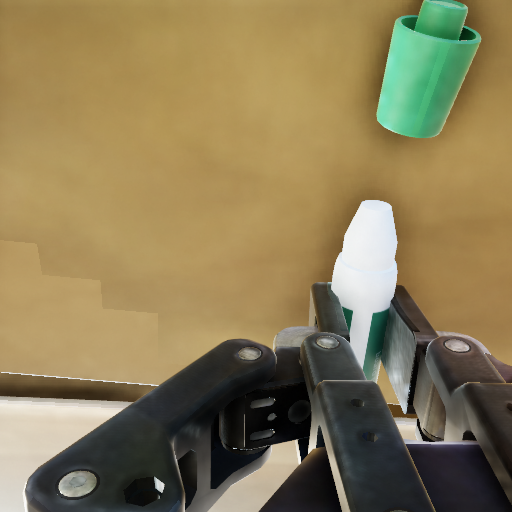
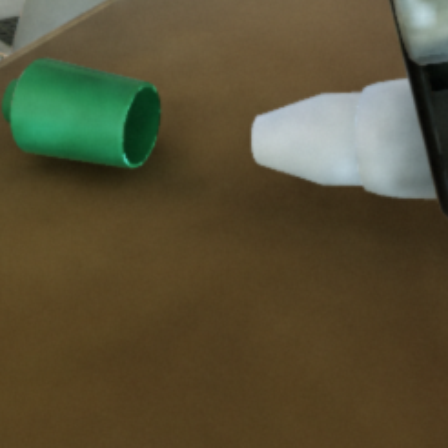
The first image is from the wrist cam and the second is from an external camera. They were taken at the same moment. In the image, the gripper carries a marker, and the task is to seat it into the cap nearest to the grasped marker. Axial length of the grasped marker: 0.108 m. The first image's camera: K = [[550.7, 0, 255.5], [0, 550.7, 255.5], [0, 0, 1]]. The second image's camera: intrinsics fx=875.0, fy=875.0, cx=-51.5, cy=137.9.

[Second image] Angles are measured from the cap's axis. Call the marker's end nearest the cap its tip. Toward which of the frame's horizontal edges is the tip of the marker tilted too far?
Toward the bottom edge
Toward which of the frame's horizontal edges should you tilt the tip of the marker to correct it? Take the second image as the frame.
Toward the top edge
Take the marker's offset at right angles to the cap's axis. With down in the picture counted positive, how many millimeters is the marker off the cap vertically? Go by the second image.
-1.5 mm
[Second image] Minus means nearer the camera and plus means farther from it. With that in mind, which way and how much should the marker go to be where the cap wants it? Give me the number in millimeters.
+3.6 mm
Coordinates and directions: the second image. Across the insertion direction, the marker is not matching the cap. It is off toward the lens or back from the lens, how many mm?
Toward the lens, 3.6 mm.
